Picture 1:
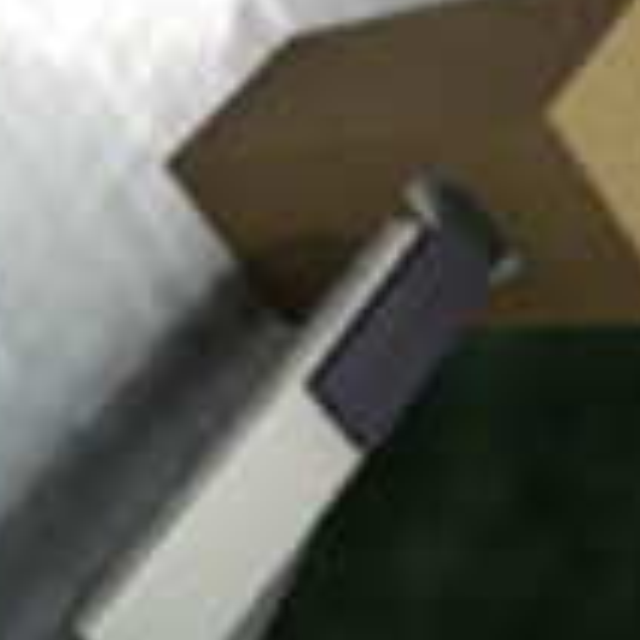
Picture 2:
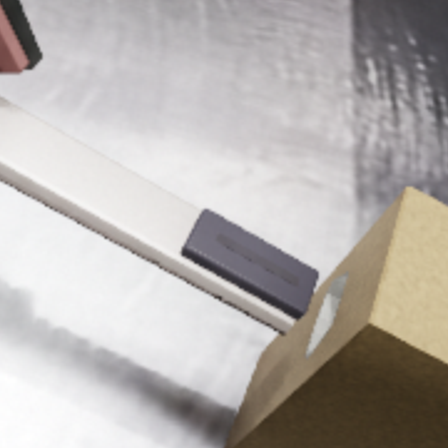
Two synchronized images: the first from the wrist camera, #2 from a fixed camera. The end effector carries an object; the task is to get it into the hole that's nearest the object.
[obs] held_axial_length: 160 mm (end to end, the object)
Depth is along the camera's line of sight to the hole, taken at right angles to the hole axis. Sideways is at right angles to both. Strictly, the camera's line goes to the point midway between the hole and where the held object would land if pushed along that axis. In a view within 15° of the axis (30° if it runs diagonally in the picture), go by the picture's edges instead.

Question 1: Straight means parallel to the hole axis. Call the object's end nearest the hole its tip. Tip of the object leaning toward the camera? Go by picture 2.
No

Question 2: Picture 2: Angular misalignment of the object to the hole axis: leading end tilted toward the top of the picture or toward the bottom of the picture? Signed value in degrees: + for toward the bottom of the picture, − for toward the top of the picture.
2
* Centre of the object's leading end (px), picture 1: (440, 258)
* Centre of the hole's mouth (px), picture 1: (462, 228)
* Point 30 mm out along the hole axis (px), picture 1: (326, 395)
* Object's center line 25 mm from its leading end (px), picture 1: (335, 399)
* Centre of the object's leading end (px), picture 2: (305, 300)
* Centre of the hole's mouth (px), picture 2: (328, 310)
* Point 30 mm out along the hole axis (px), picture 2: (200, 244)
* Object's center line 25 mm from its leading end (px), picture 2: (200, 242)
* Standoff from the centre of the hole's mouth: 5.2 mm
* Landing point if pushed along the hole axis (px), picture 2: (327, 312)
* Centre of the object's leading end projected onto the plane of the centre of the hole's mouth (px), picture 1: (462, 230)

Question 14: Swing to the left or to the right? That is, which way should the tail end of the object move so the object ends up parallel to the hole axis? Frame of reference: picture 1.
Left
